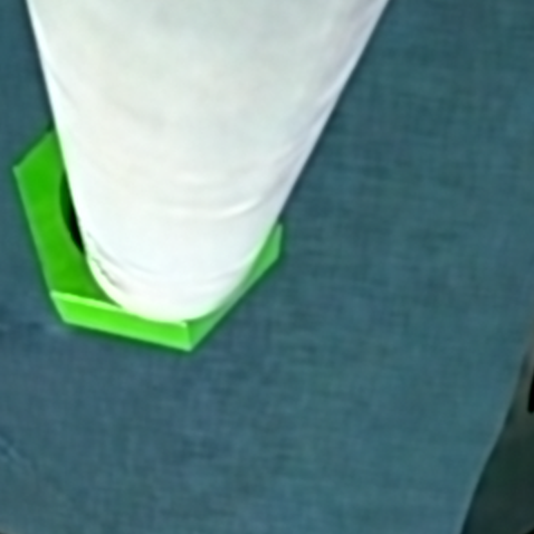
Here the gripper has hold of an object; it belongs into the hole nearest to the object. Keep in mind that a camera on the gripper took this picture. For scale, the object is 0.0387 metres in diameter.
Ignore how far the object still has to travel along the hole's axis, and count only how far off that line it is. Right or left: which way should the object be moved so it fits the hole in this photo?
left
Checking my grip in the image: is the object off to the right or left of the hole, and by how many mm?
Right, 5.5 mm
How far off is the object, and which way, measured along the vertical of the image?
10.8 mm toward the bottom
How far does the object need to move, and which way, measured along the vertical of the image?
10.8 mm toward the top
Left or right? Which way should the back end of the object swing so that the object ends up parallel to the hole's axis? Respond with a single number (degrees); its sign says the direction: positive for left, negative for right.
2.8
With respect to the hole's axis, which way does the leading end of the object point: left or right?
Left
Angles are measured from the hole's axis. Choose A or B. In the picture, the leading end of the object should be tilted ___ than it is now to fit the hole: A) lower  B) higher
A
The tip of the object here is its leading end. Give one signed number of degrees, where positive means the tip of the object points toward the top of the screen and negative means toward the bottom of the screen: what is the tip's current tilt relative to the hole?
4.9
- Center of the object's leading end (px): (170, 236)
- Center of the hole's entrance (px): (145, 194)
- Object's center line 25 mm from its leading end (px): (172, 218)
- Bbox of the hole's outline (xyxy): [59, 112, 232, 279]
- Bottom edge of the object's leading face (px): (172, 321)
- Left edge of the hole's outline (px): (59, 197)
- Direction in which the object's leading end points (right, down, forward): [0.08, 0.24, 0.97]
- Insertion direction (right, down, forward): [0.12, 0.32, 0.94]
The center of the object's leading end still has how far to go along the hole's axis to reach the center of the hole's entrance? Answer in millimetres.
Hard to tell from nearly end-on: about 0 to 38 mm. A side view would help.
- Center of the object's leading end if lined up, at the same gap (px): (144, 190)
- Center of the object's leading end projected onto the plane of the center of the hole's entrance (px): (170, 239)
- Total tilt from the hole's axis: 5.6 deg
